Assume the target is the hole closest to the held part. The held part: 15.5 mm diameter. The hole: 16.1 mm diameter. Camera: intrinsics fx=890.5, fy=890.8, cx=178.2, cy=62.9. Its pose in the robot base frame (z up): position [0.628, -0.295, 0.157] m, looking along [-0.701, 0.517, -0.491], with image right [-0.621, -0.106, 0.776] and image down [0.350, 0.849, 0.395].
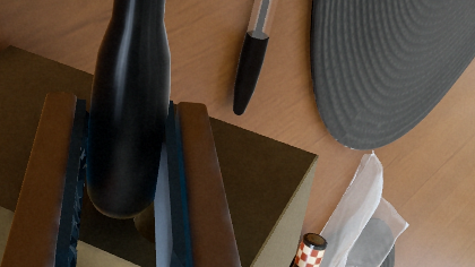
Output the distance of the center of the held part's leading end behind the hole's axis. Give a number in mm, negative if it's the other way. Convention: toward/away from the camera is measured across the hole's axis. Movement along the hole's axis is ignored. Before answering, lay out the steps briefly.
Leading end at (120,204), hole at (172,221)
Gap along the axis ≈ 2.8 mm
Pushed straight in, it lands at (119,214)
Its miss has a component of 0.7 px away from the viewer
Scale that way ≈ 3.16 px/mm
Offset = 0.7 / 3.16 = 0.2 mm
=> +0.2
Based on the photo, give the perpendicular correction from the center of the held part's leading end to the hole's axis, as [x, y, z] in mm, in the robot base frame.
[-6.5, 0.0, 9.2]
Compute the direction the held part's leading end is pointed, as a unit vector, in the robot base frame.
[0.01, 1.00, 0.01]
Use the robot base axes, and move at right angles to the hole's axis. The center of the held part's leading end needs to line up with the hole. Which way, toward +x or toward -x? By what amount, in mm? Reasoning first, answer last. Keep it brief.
Move to the right ≈ 11.3 mm, along [-0.59, 0.00, 0.81]
Move away from the viewer ≈ -0.2 mm, along [-0.81, 0.00, -0.59]
x: 11.3 × -0.59 + -0.2 × -0.81 = -6.5 mm
=> -x, 6.5 mm
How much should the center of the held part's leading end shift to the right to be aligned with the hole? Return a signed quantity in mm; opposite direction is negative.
+11.3
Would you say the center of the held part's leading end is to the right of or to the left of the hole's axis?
left
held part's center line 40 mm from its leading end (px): (136,38)
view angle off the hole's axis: 49 deg
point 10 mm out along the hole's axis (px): (177,184)
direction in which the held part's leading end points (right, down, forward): [-0.11, 0.86, 0.50]
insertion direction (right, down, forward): [-0.11, 0.85, 0.52]
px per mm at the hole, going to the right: 4.7
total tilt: 1 deg
